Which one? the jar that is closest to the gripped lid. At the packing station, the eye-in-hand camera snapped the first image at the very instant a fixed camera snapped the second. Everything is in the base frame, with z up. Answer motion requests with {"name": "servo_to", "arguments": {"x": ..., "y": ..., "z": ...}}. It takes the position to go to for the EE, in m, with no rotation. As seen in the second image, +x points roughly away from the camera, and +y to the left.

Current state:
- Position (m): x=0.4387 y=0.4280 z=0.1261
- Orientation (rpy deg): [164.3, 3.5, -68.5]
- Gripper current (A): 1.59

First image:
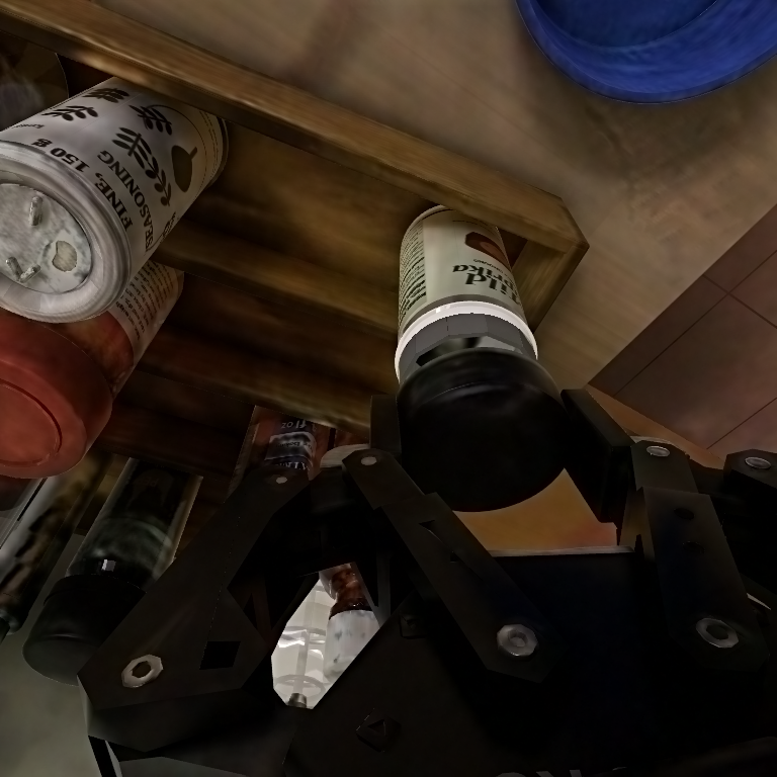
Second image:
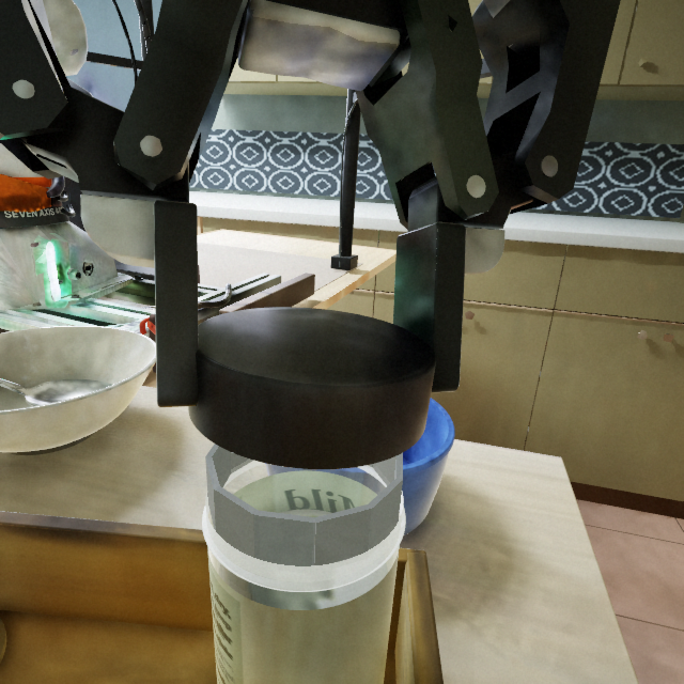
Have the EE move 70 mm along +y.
{"name": "servo_to", "arguments": {"x": 0.4387, "y": 0.4980, "z": 0.1261}}

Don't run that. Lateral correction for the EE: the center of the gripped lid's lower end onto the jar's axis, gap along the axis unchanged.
{"name": "servo_to", "arguments": {"x": 0.4384, "y": 0.4283, "z": 0.1261}}
